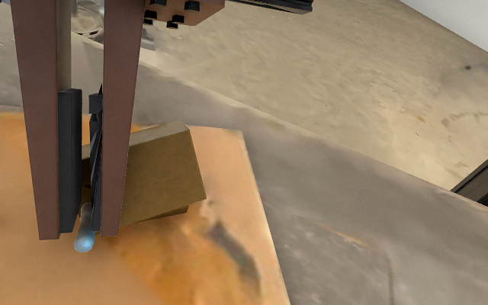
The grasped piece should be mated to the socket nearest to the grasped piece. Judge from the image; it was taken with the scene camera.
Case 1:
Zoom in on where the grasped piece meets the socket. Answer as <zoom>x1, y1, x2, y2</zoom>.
<zoom>40, 180, 140, 280</zoom>
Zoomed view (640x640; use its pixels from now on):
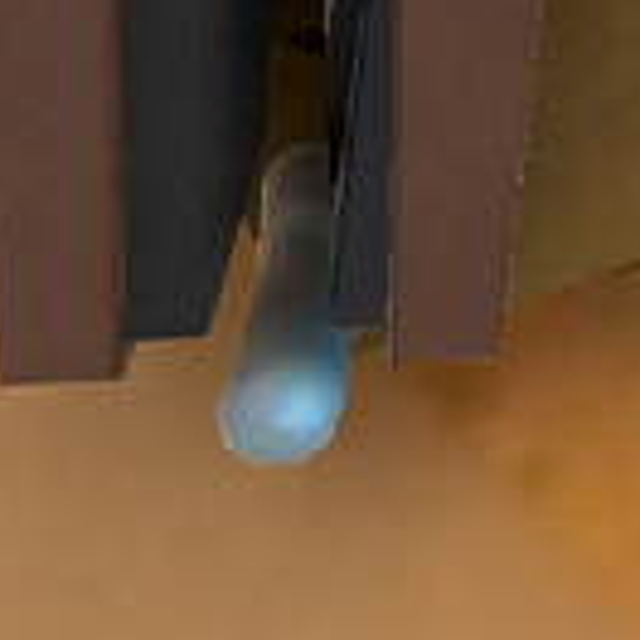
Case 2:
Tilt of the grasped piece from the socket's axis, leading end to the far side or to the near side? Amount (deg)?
far side, 4.5°
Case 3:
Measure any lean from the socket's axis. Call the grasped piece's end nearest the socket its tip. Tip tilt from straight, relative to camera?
4.5° away from the camera.
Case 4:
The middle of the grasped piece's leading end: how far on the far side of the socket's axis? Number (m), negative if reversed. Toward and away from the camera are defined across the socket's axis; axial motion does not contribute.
0.0051
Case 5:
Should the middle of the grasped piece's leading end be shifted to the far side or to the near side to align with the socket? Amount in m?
near side, 0.0051 m
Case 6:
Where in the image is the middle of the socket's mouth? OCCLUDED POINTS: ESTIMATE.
(317, 79)
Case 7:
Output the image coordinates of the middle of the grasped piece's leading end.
(313, 176)
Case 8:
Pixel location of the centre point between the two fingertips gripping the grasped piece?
(287, 228)
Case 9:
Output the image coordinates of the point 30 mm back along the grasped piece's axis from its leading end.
(277, 424)
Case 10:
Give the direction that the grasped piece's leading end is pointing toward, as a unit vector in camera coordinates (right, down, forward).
[-0.37, -0.19, 0.91]
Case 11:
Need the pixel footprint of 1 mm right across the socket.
20.3
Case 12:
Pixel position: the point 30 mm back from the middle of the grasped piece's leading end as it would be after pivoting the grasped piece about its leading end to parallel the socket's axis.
(260, 476)
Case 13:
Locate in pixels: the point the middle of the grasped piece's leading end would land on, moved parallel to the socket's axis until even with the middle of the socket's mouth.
(314, 168)
